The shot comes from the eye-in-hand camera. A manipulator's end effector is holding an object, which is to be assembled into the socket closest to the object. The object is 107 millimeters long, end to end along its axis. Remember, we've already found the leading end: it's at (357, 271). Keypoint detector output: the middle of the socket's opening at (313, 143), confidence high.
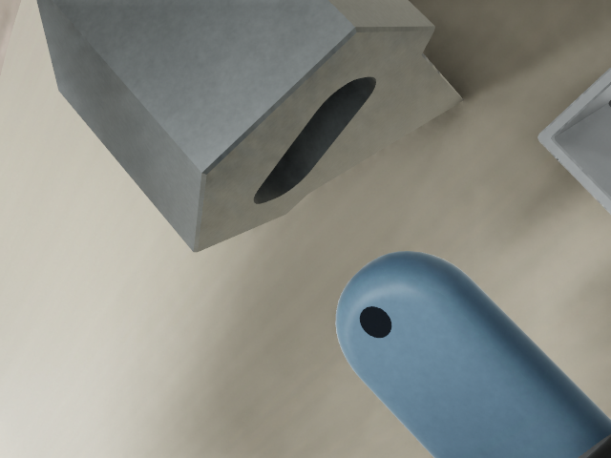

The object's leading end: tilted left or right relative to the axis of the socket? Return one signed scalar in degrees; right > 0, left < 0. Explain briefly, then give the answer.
Leading end at (357, 271)
30 mm back along its center line: (468, 387)
If it were straight, that would be at (465, 392)
The difference has a component of 4.6 px right
At about 5.34 px/mm, that's 4.6 / 5.34 = 0.9 mm
Its tail end leans asin(0.9 / 30) = 2° that way, so its leading end points left
So: -2
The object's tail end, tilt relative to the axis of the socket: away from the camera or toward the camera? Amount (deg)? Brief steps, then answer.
If it were straight, the object would be seen about 84° from end-on
It's seen about 89° from end-on
Its tail end leans 89 - 84 = 5° away from the camera, so its leading end points toward the camera
So: 5° away
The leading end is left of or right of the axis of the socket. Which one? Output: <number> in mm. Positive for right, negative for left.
-10.7
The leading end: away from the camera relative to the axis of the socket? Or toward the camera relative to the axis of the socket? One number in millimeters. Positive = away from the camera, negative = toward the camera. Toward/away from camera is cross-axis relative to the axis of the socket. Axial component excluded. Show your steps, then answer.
Leading end at (357, 271), socket at (313, 143)
Gap along the axis ≈ 26.0 mm
Pushed straight in, it lands at (272, 176)
Its miss has a component of 4.2 px toward the camera
Scale that way ≈ 1.42 px/mm
Offset = 4.2 / 1.42 = 3.0 mm
So: -3.0
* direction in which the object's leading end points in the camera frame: [-0.68, -0.72, 0.12]
